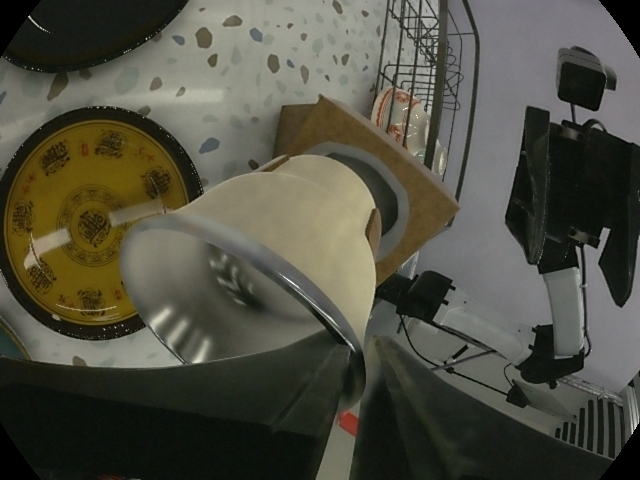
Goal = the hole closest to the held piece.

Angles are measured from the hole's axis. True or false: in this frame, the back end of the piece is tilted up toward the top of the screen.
False
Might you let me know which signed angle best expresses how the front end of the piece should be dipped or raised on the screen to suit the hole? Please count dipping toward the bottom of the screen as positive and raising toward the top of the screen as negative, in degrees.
+6°
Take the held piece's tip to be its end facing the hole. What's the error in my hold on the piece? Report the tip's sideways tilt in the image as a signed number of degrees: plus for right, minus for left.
-5°
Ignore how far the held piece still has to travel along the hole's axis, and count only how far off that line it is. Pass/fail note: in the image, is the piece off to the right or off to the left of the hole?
Off to the left
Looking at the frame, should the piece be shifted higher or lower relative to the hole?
Lower
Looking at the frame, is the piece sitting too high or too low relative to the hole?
Too high
